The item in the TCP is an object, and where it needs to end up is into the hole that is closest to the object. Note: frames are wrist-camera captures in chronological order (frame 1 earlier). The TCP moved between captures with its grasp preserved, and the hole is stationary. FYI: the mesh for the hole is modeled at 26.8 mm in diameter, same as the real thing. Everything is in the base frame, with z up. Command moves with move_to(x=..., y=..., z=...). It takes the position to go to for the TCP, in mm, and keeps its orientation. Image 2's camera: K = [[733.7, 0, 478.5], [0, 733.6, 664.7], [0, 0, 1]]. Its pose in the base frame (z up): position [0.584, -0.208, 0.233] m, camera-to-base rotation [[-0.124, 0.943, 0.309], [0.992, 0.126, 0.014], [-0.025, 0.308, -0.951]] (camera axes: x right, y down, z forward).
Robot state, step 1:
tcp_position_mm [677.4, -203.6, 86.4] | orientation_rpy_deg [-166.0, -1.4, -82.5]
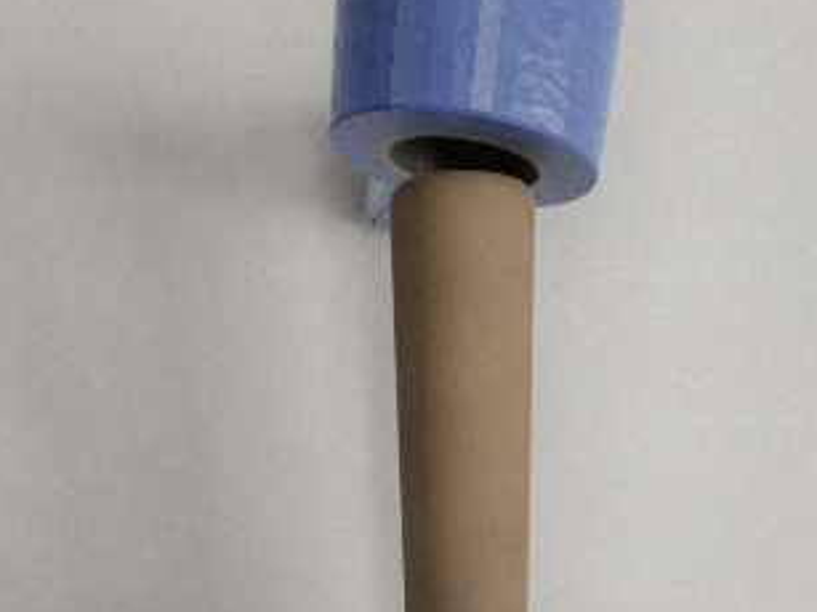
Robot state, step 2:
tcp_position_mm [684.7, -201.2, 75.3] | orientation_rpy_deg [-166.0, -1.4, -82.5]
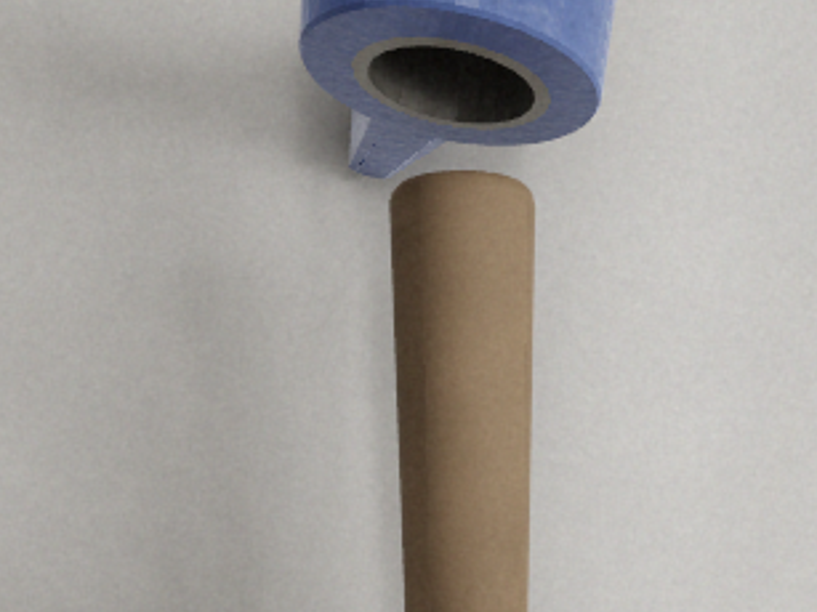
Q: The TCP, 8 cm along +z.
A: move_to(x=684.7, y=-201.2, z=155.3)

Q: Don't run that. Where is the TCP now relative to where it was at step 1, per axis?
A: [7.3, 2.4, -11.1]
